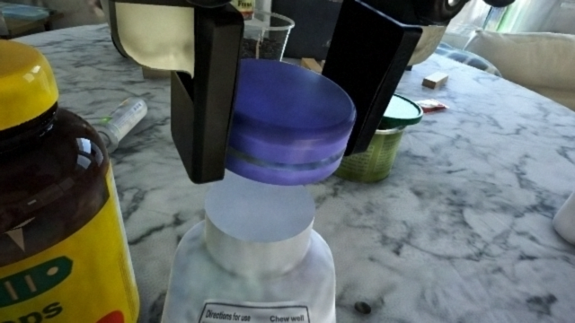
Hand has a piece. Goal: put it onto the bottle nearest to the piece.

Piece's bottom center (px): [271, 138]
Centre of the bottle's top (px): [261, 201]
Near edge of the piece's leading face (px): [266, 186]
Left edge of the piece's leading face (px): [198, 125]
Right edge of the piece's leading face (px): [341, 150]
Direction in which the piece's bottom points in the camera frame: [-0.20, 0.78, 0.60]
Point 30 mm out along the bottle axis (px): [268, 116]
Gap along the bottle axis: 24.2 mm
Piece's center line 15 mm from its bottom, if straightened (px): [276, 86]
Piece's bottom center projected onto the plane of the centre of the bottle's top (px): [264, 204]
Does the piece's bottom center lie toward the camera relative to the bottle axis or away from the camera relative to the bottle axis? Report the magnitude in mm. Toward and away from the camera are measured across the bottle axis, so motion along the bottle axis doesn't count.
Toward, 1.3 mm
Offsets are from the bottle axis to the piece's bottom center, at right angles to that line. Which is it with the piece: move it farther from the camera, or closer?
Move it farther from the camera, 1.3 mm.
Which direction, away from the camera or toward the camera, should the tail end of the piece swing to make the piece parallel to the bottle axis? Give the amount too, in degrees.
Away, 4°
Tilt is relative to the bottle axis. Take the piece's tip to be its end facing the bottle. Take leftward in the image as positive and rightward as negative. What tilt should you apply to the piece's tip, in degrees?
-5°
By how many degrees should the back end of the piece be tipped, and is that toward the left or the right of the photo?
5°, toward the left.
